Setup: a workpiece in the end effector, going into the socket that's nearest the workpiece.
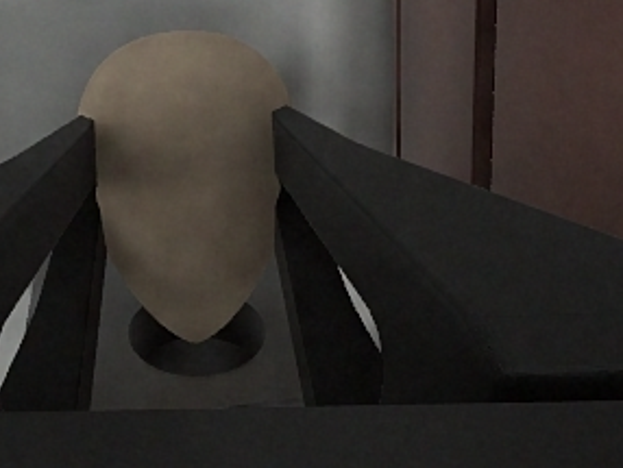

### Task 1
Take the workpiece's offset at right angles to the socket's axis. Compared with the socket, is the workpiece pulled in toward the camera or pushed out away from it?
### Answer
Pulled in
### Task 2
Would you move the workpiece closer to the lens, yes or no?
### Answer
No
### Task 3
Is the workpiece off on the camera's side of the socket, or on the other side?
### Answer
the camera's side
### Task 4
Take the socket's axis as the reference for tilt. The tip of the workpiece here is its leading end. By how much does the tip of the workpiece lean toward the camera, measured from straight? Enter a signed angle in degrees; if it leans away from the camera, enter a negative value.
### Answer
11°
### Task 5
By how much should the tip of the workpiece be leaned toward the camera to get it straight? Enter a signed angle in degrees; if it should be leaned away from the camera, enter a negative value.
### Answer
-11°
